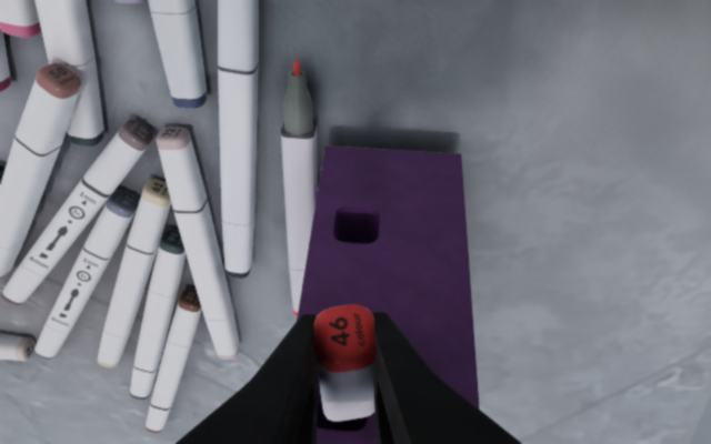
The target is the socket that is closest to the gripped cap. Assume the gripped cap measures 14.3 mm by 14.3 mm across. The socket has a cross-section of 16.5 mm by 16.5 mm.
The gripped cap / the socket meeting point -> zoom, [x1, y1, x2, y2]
[260, 274, 430, 444]
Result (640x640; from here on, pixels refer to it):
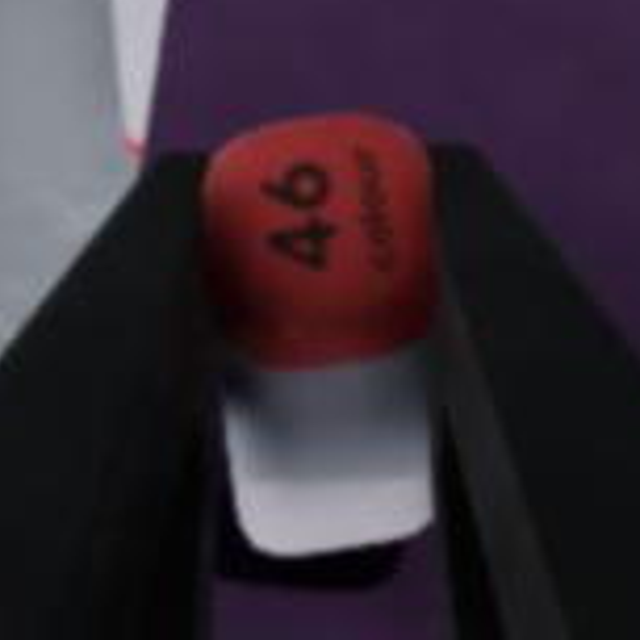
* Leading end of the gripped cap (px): (331, 444)
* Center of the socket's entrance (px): (302, 476)
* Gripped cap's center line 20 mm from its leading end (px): (326, 335)
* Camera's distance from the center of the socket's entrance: 15.6 cm
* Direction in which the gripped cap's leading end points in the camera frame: [0.00, 0.60, 0.80]
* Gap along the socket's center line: 14 mm
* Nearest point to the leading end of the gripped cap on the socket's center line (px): (299, 410)
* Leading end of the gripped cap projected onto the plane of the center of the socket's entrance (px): (332, 508)
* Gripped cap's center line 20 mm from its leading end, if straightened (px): (330, 332)

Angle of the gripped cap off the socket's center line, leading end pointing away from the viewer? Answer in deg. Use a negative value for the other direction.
0.6

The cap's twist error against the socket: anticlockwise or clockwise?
The twist error is anticlockwise.

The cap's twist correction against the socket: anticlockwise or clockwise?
The twist correction is clockwise.

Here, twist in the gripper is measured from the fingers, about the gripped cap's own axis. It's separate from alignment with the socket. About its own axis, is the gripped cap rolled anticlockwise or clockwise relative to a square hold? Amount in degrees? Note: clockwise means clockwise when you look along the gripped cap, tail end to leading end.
7.2° anticlockwise

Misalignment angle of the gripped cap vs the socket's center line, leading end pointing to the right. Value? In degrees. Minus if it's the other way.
0.7

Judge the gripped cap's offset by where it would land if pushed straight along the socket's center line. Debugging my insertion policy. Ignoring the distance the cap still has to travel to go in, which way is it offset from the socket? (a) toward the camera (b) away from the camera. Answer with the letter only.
a

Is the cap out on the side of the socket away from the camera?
No
